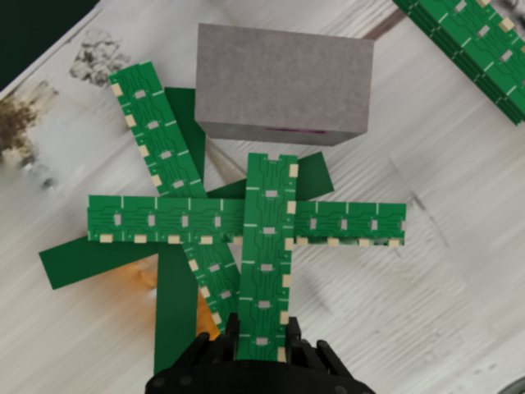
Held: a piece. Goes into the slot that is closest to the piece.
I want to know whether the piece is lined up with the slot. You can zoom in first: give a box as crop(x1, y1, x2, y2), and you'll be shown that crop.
crop(150, 50, 380, 280)
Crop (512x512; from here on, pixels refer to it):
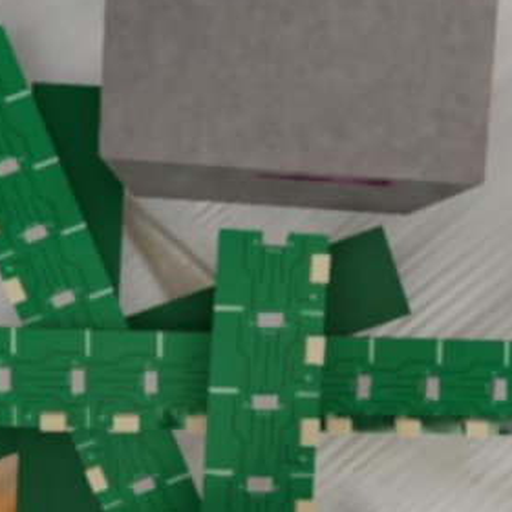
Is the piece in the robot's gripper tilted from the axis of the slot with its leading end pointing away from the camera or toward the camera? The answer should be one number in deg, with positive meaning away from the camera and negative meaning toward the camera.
+3
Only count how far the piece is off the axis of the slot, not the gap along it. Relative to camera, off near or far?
Far
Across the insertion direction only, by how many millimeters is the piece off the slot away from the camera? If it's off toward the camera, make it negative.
+15 mm
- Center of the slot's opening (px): (325,179)
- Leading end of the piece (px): (274,230)
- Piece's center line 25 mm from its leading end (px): (269,321)
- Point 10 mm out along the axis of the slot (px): (322,220)
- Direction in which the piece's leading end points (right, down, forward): [0.06, -1.00, 0.01]
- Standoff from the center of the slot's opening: 12 mm
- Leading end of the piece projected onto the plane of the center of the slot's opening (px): (277,188)
